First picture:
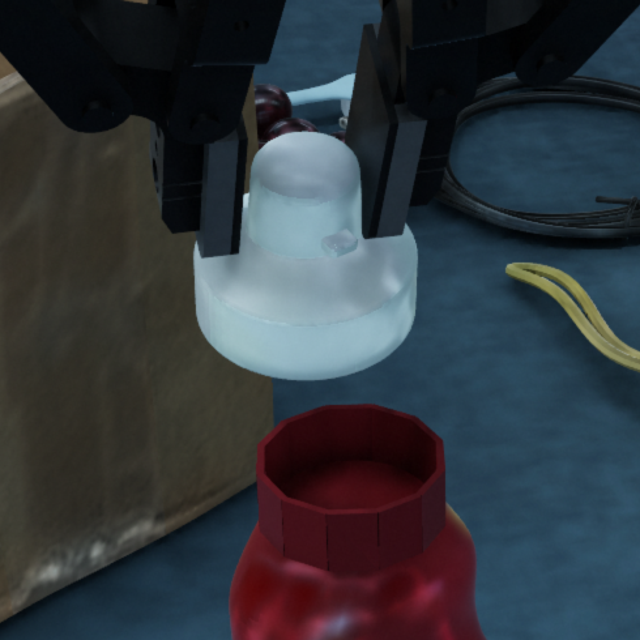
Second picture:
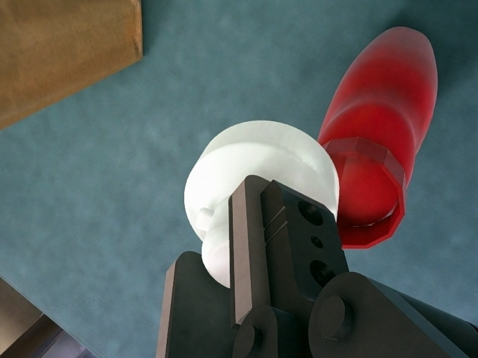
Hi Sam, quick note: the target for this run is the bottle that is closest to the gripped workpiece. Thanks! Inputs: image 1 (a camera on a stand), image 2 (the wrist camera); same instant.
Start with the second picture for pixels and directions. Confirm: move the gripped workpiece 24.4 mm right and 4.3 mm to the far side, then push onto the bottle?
No. Tilt the gripped workpiece's tail end 8° left and 2° to the near side, pivoting on its leading end. Then make that move, and push it straight on.
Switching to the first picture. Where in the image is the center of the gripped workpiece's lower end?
(305, 308)
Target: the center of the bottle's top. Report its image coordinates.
(350, 456)
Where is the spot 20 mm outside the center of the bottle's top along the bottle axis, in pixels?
(348, 368)
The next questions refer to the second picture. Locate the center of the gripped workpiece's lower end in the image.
(266, 184)
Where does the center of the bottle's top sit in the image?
(346, 203)
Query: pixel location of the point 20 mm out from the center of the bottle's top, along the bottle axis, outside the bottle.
(336, 235)
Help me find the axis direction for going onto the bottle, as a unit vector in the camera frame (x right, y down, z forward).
[0.34, -0.42, 0.84]
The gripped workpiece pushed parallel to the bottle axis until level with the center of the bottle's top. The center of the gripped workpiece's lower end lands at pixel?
(283, 160)
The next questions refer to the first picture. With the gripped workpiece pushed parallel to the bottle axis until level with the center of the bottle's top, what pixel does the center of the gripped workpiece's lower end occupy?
(308, 386)
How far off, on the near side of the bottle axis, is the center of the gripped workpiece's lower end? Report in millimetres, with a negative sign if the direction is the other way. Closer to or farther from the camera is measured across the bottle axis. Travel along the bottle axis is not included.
-23.6
